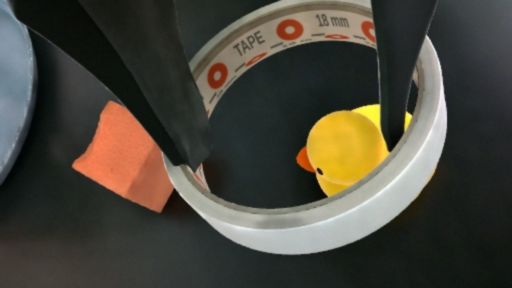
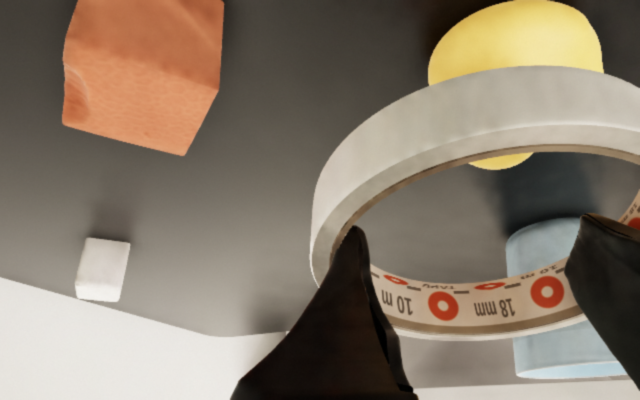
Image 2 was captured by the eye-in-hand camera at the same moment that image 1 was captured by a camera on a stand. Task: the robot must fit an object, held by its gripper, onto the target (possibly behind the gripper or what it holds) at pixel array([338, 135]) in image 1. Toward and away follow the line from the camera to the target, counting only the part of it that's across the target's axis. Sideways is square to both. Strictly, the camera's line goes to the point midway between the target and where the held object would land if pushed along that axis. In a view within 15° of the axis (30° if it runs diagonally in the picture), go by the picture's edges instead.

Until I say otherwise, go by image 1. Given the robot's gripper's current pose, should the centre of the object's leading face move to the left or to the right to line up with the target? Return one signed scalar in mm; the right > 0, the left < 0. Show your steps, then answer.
Leading end at [304, 127], target at [338, 135]
Gap along the axis ≈ 14.6 mm
Pushed straight on, it lands at [313, 142]
Its miss has a component of 24.5 px to the left
Scale that way ≈ 2.81 px/mm
Offset = 24.5 / 2.81 = 8.7 mm
So: 8.7

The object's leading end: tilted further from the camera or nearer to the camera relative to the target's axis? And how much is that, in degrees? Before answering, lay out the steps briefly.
If it were straight, the object would be seen about 26° from end-on
It's seen about 39° from end-on
Its tail end leans 39 - 26 = 13° further from the camera, so its leading end points nearer to the camera
So: 13 degrees nearer

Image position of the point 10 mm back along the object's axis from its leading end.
[295, 110]

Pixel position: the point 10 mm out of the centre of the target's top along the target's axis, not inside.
[333, 125]

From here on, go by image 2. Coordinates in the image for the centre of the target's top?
[503, 160]

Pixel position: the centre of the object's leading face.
[478, 209]

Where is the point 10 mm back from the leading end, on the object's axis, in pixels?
[487, 240]

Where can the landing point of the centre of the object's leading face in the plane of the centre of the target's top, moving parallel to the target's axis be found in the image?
[469, 163]
